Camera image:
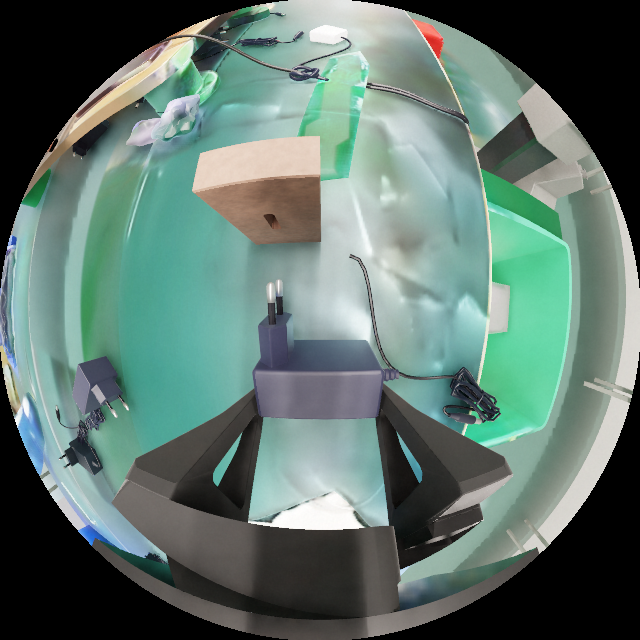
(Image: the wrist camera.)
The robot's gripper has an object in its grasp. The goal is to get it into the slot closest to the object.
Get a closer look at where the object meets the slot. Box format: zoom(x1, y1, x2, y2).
zoom(130, 150, 450, 470)
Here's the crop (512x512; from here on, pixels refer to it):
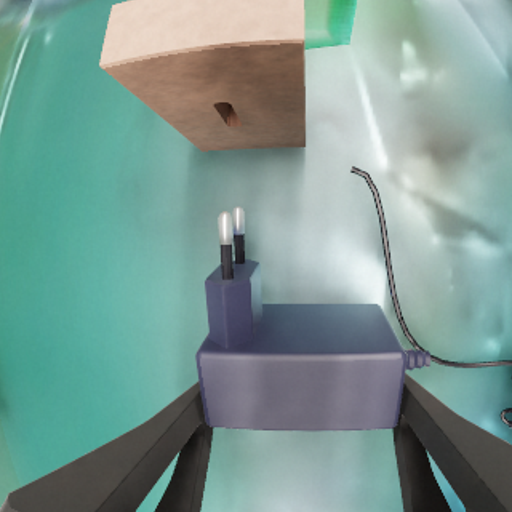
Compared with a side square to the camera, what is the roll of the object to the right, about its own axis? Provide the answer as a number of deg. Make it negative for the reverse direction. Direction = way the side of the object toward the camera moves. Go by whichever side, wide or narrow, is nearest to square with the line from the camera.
-12.4
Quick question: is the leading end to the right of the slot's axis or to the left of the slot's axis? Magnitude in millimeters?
right, 2 mm
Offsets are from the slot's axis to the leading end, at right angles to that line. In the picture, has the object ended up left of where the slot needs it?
No
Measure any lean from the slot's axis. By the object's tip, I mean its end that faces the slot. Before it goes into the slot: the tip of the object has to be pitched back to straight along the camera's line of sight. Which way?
Away from the lens
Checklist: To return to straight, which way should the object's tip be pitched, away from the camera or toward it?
The tip should be pitched 9.9° away from the camera.
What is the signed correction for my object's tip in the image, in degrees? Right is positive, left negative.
1.8°
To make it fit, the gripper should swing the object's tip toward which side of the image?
Right
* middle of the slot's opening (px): (229, 115)
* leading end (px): (232, 208)
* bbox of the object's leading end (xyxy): [219, 206, 243, 212]
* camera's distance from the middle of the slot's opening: 12.0 cm
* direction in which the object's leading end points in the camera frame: [0.00, -0.97, -0.26]
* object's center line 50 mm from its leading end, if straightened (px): (236, 369)
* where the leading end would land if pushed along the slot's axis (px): (233, 110)
